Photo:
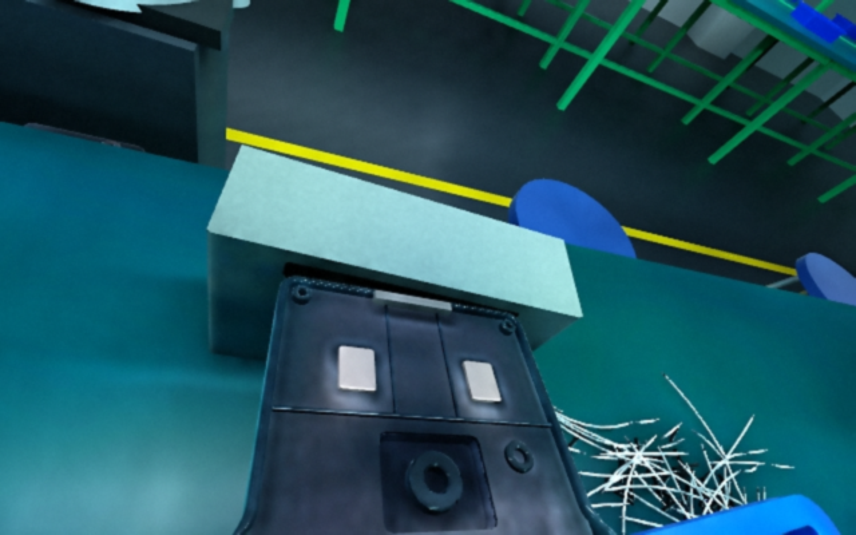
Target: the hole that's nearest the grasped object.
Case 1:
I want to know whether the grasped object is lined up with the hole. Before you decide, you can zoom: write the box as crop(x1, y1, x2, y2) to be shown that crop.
crop(190, 125, 600, 535)
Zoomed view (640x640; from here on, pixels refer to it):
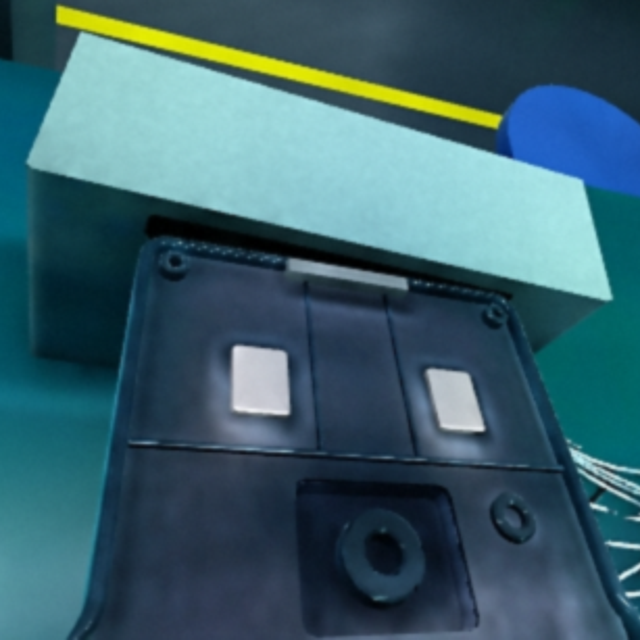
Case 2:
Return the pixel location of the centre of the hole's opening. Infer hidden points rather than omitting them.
[335, 277]
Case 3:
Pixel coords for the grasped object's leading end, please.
[334, 289]
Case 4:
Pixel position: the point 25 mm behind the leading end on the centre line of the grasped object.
[347, 387]
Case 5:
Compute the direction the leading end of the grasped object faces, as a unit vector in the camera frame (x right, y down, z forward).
[-0.14, -0.68, 0.72]
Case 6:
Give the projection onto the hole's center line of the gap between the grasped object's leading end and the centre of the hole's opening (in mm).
4
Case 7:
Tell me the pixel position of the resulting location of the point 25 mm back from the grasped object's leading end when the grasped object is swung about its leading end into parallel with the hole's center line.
[330, 398]
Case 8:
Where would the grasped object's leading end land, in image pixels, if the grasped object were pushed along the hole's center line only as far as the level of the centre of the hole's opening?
[335, 273]
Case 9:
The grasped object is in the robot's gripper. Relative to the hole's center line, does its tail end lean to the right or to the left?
right
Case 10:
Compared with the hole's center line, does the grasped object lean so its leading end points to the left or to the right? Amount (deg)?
7° left
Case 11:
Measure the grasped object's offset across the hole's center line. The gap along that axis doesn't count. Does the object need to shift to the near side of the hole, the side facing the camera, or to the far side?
far
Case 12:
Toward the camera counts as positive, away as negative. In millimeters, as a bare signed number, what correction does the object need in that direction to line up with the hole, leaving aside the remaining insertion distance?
-2
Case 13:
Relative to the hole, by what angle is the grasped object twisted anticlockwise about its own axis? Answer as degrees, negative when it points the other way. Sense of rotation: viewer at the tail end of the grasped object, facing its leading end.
-1
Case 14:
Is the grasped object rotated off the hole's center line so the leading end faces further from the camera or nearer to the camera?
further
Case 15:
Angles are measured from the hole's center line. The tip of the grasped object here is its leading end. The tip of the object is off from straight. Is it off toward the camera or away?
away
